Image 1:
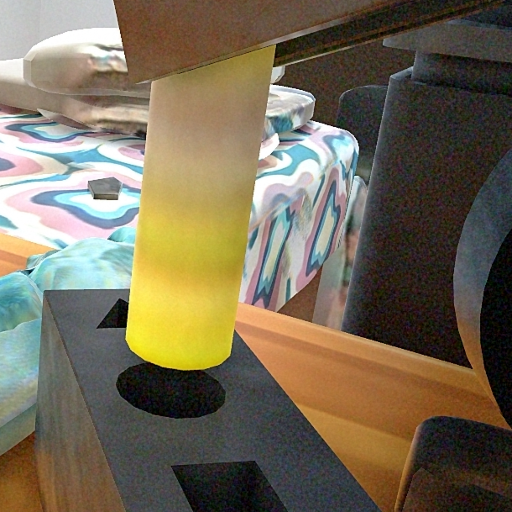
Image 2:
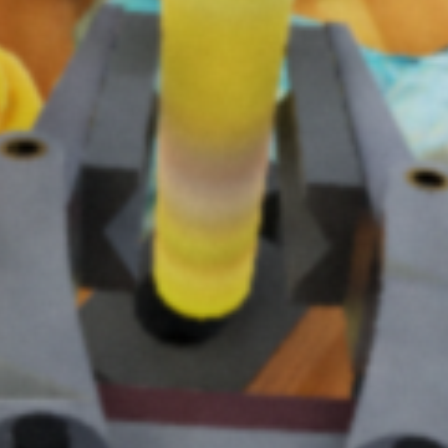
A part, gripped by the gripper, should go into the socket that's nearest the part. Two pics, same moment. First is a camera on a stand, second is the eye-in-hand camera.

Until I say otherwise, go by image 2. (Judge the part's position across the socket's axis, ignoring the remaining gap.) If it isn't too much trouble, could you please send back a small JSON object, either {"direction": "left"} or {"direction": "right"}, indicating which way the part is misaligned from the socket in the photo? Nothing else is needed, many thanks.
{"direction": "right"}

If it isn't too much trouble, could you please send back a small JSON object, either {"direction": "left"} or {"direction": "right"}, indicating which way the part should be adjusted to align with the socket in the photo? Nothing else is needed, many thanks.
{"direction": "left"}

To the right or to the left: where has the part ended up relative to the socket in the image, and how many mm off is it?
To the right, 4.1 mm

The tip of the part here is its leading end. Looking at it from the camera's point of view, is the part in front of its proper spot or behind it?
behind

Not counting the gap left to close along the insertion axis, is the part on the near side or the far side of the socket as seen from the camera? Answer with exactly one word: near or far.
far

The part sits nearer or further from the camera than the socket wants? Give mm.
Further, 2.9 mm.
